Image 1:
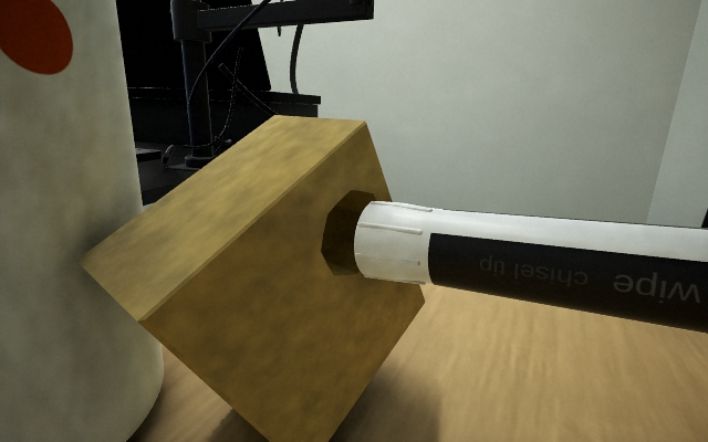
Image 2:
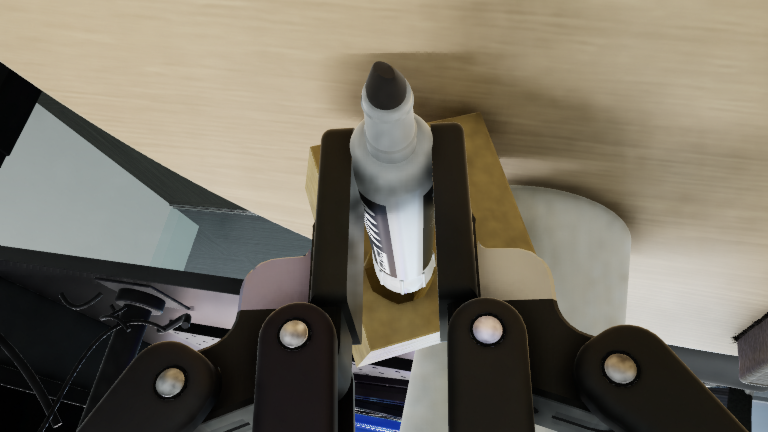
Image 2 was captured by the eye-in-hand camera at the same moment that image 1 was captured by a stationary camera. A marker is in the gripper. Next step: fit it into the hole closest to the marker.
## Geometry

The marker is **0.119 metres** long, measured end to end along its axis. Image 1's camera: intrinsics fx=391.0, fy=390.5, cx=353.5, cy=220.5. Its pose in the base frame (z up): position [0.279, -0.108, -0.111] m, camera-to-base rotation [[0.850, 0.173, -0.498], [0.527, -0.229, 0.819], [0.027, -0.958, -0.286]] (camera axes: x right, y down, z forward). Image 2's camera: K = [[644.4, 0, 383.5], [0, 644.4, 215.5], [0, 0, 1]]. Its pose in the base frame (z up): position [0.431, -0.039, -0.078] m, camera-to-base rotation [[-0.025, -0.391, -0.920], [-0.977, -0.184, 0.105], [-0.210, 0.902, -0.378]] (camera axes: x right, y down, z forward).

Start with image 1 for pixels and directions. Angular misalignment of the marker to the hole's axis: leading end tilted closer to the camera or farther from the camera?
closer
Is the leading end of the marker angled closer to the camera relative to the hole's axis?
yes
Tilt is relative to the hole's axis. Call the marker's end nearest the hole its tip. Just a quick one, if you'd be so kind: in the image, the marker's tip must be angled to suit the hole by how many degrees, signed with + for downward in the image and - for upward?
-9°
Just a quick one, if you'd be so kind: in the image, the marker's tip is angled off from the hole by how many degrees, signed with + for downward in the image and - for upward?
+9°
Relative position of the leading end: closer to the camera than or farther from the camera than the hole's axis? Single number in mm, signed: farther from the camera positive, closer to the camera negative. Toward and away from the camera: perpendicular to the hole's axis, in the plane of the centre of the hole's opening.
-0.5
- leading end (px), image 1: [372, 238]
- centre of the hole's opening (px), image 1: [354, 233]
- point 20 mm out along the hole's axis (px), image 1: [418, 254]
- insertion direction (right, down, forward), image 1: [-0.74, -0.21, 0.64]
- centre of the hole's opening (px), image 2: [399, 268]
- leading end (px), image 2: [404, 264]
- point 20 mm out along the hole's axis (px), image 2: [411, 250]
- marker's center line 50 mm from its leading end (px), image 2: [399, 215]
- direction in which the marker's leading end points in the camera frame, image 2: [0.05, 0.32, 0.95]
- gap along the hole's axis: 6.6 mm
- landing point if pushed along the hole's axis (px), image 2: [400, 270]
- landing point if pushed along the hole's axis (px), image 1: [353, 232]
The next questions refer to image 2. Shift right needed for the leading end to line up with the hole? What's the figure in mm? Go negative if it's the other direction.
-0.2
